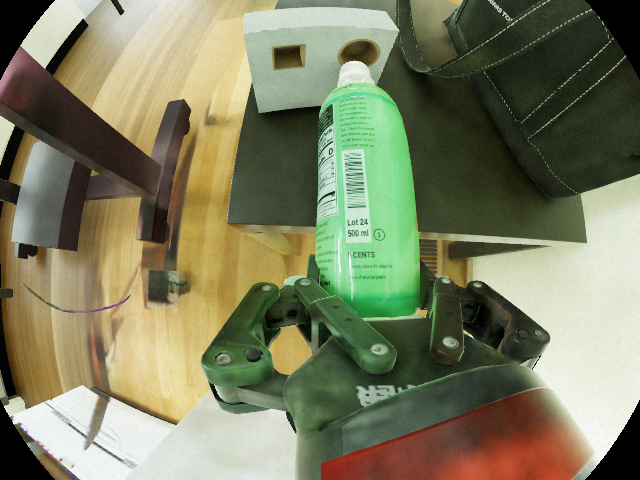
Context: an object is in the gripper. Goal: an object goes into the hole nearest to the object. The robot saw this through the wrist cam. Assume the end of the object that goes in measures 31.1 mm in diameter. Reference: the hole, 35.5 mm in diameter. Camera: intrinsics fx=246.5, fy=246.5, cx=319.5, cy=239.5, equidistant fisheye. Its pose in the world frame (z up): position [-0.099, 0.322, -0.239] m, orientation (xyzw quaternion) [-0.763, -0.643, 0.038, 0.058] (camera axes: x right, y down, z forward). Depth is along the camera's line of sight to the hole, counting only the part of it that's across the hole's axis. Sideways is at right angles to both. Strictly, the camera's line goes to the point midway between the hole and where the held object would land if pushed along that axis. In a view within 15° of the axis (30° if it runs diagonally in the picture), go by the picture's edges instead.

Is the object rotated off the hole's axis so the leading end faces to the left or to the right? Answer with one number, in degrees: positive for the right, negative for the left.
9
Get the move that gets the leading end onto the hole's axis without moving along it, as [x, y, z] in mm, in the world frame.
[0.0, 6.4, 9.9]
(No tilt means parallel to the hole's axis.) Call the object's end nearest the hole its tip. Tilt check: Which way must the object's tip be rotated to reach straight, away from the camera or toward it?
The tip must be rotated 6° toward the camera.
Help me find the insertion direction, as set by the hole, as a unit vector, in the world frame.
[-1.00, 0.00, 0.00]
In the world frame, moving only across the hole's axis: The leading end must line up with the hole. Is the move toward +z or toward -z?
+z
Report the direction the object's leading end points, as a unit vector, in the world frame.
[-0.98, 0.18, -0.04]
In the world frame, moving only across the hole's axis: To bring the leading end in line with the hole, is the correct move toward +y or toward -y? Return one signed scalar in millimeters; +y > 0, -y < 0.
6
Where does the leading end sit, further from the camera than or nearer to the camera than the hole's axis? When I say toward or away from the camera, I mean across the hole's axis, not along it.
Further
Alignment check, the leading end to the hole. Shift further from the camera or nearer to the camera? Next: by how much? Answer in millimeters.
Nearer, 7 mm
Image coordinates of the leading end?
x=354, y=70
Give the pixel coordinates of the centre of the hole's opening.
x=359, y=55
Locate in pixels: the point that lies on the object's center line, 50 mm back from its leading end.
x=358, y=109
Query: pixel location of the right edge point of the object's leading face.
x=367, y=67
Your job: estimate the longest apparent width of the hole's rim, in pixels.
38 px
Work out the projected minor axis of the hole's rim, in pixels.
27 px
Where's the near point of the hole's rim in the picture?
x=354, y=42
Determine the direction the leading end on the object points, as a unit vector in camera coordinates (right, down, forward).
[0.01, -0.98, 0.17]
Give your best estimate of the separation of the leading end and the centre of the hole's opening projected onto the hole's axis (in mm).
12 mm
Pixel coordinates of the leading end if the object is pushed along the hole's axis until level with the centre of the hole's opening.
x=351, y=62
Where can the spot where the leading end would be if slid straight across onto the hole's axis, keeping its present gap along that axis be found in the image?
x=362, y=62
